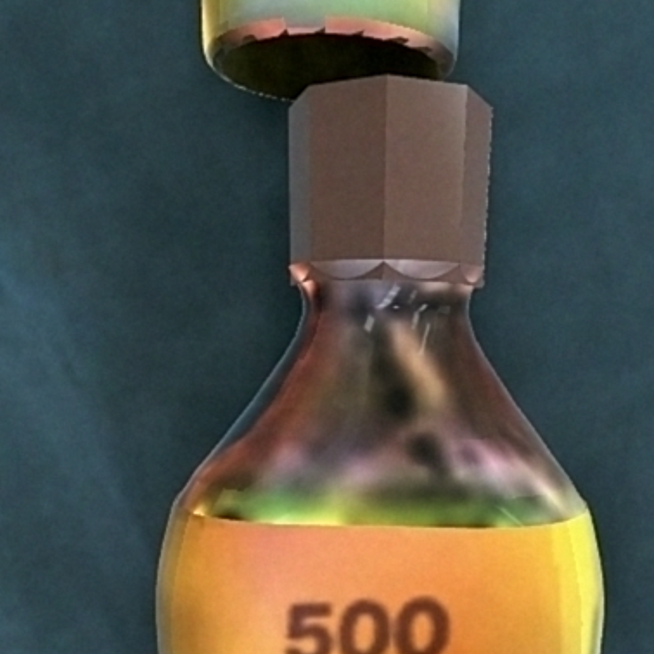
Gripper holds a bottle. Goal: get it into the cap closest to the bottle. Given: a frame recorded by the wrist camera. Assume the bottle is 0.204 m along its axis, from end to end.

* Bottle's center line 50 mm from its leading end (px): (382, 471)
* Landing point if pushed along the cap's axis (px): (390, 78)

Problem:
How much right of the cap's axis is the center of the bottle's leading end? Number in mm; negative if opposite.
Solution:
8
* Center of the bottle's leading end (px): (389, 108)
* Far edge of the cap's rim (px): (334, 103)
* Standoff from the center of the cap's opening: 4 mm
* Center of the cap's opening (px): (331, 72)

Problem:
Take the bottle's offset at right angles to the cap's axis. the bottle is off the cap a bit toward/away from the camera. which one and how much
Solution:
away, 2 mm

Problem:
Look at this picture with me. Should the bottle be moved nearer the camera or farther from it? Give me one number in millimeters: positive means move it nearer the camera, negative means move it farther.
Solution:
+2 mm
